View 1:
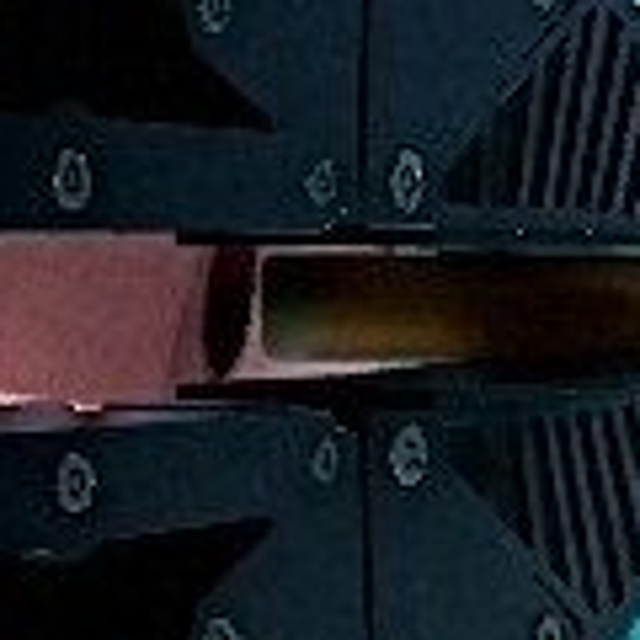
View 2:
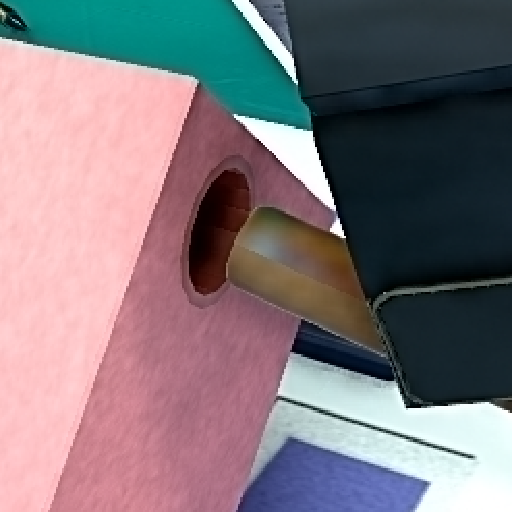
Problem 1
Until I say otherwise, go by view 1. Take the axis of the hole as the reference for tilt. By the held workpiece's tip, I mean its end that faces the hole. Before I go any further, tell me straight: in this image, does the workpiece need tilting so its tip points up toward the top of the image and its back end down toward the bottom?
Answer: Yes
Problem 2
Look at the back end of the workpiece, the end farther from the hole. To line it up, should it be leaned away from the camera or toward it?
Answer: Toward it
